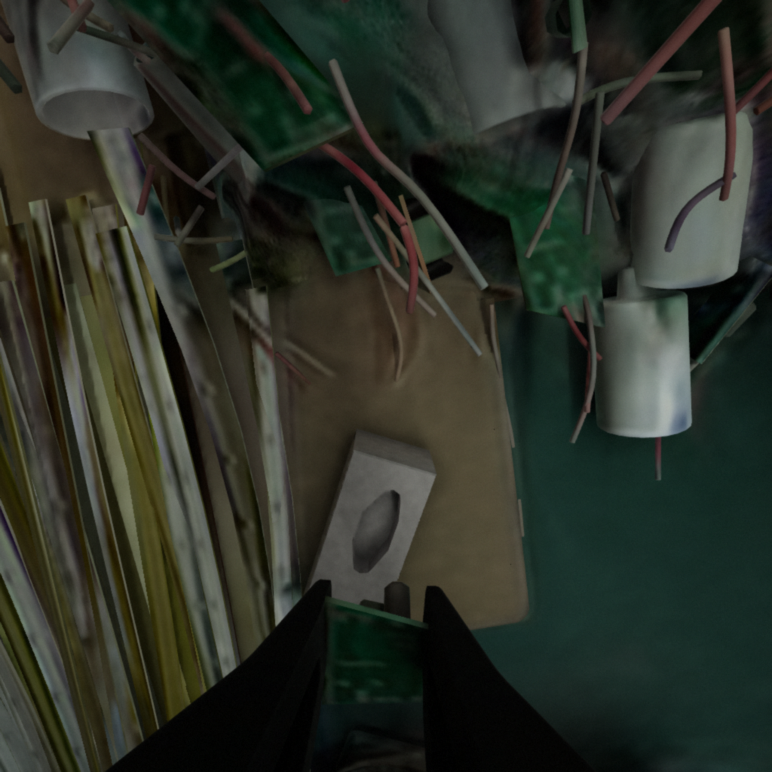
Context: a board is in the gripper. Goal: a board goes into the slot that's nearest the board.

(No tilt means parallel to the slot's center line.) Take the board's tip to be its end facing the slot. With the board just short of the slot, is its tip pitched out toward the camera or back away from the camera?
Out toward the camera
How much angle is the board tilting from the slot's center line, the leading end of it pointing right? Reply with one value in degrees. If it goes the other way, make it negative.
-1
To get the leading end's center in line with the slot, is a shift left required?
Yes
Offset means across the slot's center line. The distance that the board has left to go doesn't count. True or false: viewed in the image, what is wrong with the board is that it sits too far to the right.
True
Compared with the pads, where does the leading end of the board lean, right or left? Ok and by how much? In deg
4 degrees left
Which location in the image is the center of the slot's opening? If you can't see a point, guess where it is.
(374, 532)
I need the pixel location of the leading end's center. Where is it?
(376, 615)
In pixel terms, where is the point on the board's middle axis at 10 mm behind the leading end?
(376, 658)
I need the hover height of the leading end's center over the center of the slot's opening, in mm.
37.7
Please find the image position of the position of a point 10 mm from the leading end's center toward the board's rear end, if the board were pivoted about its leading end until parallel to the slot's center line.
(375, 648)
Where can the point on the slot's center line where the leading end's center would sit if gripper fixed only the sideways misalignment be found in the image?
(373, 616)
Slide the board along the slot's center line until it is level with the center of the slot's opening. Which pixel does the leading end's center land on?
(376, 531)
